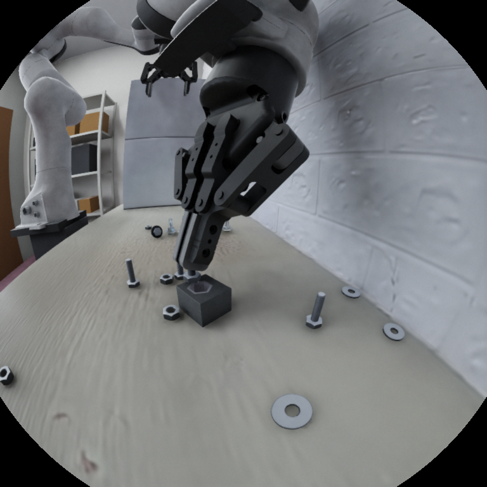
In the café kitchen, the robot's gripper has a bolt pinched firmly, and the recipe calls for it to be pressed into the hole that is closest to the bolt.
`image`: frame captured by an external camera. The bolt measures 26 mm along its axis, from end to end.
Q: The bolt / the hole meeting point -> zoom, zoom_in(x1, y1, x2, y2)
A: zoom_in(120, 240, 220, 340)
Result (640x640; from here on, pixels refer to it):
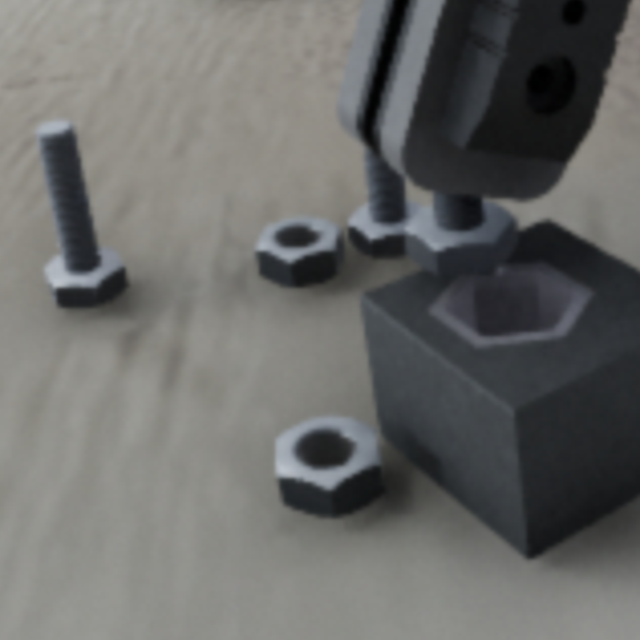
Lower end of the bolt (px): [463, 252]
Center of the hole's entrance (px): [511, 302]
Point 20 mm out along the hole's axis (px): [500, 141]
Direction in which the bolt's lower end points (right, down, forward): [-0.02, 0.95, 0.32]
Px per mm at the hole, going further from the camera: 4.7
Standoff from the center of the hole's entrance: 2 mm
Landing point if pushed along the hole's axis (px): [464, 264]
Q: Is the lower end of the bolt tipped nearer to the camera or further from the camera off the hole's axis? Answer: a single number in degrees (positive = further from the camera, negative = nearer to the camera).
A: -1
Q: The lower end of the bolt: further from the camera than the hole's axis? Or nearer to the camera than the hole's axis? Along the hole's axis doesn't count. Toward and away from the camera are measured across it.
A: Further
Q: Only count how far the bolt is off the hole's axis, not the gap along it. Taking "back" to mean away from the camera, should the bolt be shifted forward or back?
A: forward
